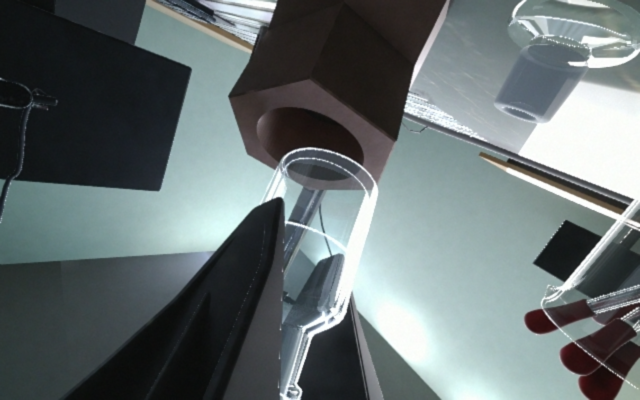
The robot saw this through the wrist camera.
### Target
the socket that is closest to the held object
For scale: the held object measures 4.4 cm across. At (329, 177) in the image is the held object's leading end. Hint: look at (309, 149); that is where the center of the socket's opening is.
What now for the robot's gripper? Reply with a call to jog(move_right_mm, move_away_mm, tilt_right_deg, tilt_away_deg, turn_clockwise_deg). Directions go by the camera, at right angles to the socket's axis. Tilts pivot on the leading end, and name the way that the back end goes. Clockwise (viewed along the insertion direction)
jog(-11.9, -10.6, 1, 0, 0)
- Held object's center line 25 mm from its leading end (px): (310, 229)
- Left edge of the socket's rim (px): (256, 129)
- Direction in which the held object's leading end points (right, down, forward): [0.31, -0.85, 0.42]
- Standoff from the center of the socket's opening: 3.2 mm
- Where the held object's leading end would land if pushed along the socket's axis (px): (331, 171)
